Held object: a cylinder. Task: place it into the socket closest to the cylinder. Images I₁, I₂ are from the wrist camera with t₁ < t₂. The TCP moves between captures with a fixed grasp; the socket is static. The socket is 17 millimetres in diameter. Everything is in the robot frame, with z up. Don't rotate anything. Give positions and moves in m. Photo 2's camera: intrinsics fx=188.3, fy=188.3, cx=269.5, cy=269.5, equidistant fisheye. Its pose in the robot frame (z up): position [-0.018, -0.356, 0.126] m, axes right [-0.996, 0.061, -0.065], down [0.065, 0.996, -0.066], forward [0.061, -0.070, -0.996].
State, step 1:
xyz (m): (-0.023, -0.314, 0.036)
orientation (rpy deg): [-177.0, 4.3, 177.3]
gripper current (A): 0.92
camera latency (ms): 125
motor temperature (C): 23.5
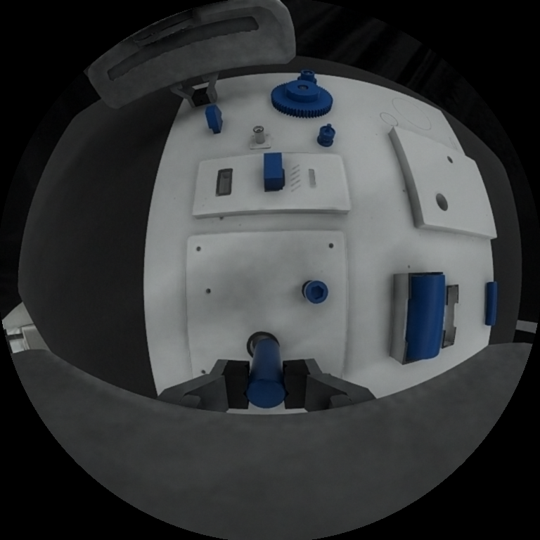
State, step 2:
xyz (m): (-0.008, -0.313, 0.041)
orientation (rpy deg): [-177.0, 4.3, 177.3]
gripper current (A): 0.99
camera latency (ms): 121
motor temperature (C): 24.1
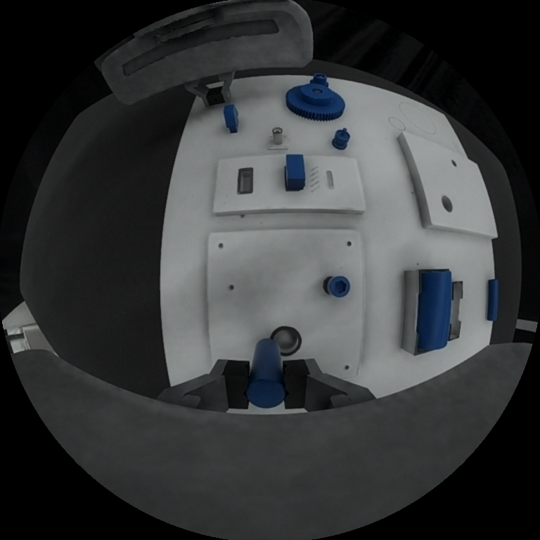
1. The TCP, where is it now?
(-0.008, -0.313, 0.041)
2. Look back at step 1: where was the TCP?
(-0.023, -0.314, 0.036)
